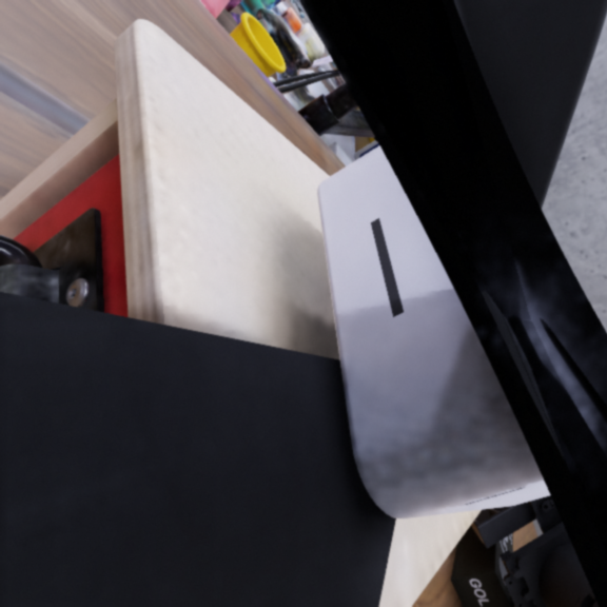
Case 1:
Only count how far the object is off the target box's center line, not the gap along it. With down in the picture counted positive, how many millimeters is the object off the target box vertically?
17 mm
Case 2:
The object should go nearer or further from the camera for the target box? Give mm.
Further, 15 mm.
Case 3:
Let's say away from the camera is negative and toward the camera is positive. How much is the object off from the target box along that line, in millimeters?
+15 mm
